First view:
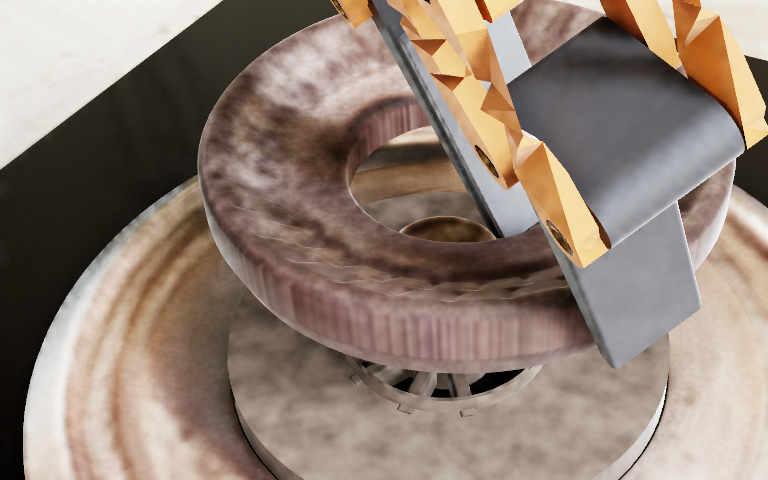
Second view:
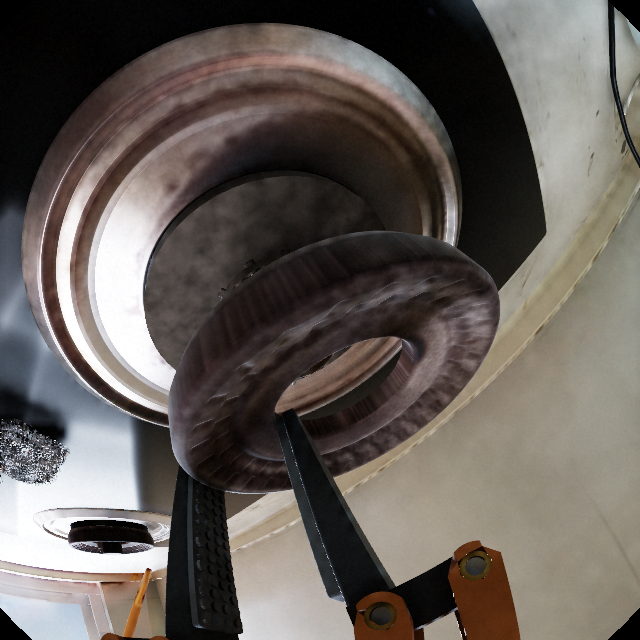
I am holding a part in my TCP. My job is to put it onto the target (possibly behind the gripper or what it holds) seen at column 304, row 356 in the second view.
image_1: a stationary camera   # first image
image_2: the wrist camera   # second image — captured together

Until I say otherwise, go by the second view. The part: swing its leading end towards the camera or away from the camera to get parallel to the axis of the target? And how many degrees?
1° towards
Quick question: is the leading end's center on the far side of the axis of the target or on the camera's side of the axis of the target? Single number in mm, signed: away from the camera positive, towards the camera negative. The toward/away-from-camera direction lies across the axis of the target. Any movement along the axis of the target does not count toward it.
+10
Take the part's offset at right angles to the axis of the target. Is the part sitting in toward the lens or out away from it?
out
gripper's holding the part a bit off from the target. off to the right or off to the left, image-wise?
to the right
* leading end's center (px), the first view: (462, 190)
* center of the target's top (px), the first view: (444, 250)
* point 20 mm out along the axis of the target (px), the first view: (442, 184)
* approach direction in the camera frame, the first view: [0.05, 0.74, 0.67]
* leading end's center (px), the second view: (339, 377)
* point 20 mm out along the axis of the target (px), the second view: (327, 400)
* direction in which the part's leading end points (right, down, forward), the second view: [-0.39, -0.63, 0.67]
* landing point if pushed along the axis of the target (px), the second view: (329, 360)
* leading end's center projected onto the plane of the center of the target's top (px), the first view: (462, 217)
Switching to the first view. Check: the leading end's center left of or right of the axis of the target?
right
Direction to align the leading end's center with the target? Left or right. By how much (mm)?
5 mm left
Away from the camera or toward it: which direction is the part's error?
Away from the camera.
